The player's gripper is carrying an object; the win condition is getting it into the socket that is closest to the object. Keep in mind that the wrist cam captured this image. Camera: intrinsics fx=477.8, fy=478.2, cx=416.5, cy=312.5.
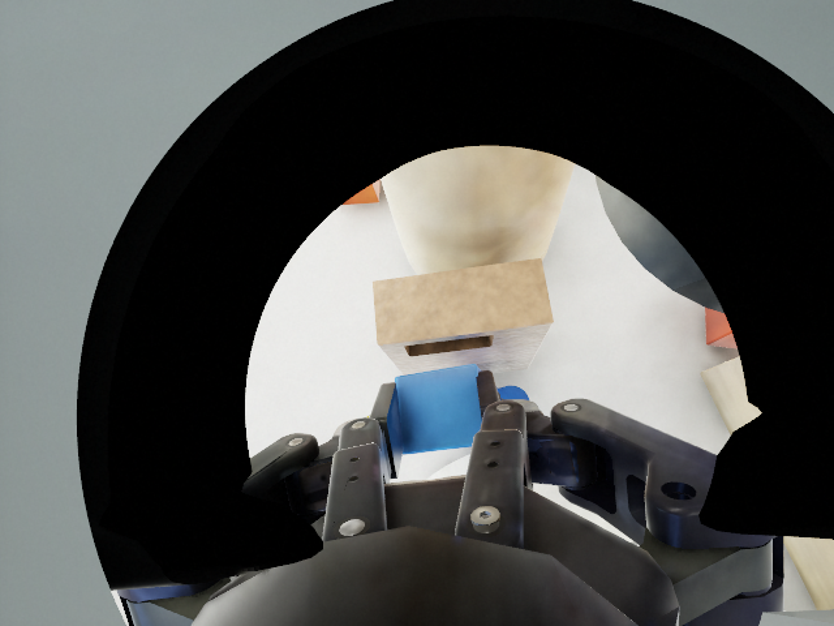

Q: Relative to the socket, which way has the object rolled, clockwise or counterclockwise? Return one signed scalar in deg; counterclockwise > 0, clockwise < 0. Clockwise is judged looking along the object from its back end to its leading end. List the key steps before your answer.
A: Across its leading end, its midline runs from (399, 378) to (478, 365)
Matched to the socket, that would run from (397, 377) to (479, 366)
So it's rolled about 9° counterclockwise
=> 9
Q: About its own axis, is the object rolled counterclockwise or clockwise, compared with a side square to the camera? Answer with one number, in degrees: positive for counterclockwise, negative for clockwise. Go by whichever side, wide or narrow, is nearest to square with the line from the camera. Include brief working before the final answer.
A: Across its leading end, its midline runs from (399, 378) to (478, 365)
Square to the camera, that would run from (397, 377) to (479, 367)
So it's rolled about 12° counterclockwise
=> 12
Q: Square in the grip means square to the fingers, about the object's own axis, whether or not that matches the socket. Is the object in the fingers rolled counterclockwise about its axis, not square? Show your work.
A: Across its leading end, its midline runs from (399, 378) to (478, 365)
Square in the fingers, that would run from (397, 377) to (479, 366)
So it's rolled about 8° counterclockwise
=> Yes
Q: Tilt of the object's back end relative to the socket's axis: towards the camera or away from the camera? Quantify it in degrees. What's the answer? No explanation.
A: Away, 1 deg
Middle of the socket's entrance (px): (449, 346)
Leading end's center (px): (438, 372)
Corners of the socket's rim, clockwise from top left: (402, 346), (493, 334), (492, 346), (409, 356)
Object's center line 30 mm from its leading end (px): (448, 449)
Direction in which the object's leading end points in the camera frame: [-0.11, -0.95, 0.29]
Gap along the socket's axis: 11.9 mm
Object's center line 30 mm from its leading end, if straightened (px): (447, 449)
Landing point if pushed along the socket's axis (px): (435, 343)
